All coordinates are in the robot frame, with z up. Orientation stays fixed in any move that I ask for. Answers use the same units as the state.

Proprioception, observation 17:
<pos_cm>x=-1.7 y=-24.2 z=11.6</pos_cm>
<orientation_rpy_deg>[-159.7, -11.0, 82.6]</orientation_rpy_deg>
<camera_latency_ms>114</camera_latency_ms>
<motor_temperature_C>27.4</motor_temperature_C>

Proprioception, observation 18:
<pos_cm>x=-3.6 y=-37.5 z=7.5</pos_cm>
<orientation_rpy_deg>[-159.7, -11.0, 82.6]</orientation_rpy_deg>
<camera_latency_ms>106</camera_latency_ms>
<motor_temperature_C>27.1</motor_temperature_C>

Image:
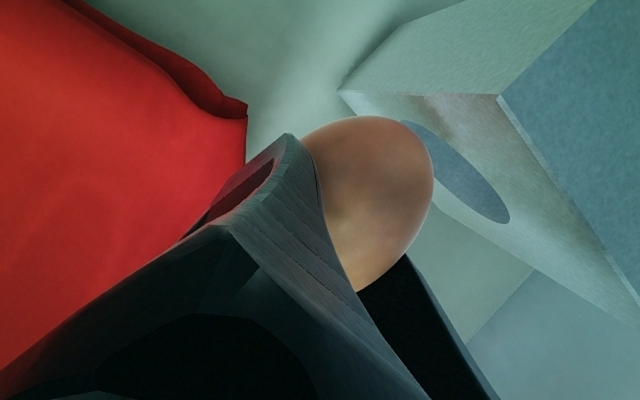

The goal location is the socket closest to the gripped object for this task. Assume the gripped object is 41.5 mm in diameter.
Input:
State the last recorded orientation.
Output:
[-159.7, -11.0, 82.6]
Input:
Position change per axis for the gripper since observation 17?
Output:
x=-1.9 y=-13.3 z=-4.1
